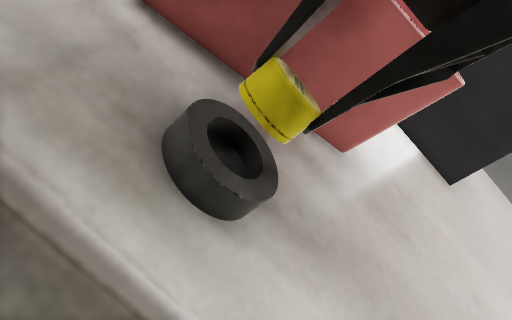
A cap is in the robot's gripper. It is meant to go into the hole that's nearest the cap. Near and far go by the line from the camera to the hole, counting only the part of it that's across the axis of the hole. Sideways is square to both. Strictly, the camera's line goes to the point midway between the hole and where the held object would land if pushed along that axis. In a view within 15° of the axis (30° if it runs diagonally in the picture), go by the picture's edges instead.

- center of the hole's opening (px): (236, 147)
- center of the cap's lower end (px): (263, 114)
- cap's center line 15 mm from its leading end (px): (291, 91)
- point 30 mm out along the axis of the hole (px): (282, 109)
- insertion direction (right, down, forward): [-0.69, 0.53, 0.50]
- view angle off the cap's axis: 77°
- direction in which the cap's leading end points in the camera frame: [-0.75, 0.58, 0.31]
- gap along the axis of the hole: 24.5 mm
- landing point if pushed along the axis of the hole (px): (225, 145)
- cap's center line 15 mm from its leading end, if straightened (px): (289, 92)
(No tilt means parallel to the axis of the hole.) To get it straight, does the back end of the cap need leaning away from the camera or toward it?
Toward the camera
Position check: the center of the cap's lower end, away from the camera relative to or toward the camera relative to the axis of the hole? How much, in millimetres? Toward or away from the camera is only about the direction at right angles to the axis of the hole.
toward, 6.0 mm
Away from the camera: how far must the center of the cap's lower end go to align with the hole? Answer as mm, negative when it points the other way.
6.0
